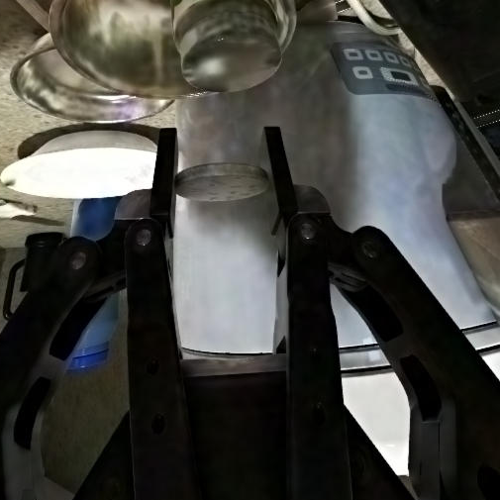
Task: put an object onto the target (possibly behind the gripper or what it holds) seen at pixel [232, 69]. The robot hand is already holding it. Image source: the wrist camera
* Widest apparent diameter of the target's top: 101 px
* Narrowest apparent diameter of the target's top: 55 px
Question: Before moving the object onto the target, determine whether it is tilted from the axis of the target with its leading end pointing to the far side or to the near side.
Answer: Far side
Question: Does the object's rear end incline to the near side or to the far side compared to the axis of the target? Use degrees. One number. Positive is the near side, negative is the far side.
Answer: 2.6
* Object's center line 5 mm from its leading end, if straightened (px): (222, 190)
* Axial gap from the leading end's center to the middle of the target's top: 34 mm
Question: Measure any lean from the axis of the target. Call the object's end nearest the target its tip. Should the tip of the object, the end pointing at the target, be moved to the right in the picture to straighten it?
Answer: No
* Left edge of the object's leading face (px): (174, 180)
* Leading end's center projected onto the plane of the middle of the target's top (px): (211, 103)
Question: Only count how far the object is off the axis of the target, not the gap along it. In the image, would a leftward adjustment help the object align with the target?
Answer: No
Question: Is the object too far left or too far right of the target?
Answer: left
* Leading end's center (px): (220, 177)
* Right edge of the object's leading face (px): (268, 173)
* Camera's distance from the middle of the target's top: 12.4 cm
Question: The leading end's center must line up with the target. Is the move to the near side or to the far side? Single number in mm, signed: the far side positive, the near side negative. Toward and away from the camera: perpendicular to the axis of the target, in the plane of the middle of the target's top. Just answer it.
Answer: -27
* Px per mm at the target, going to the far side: 1.3
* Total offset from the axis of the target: 29 mm
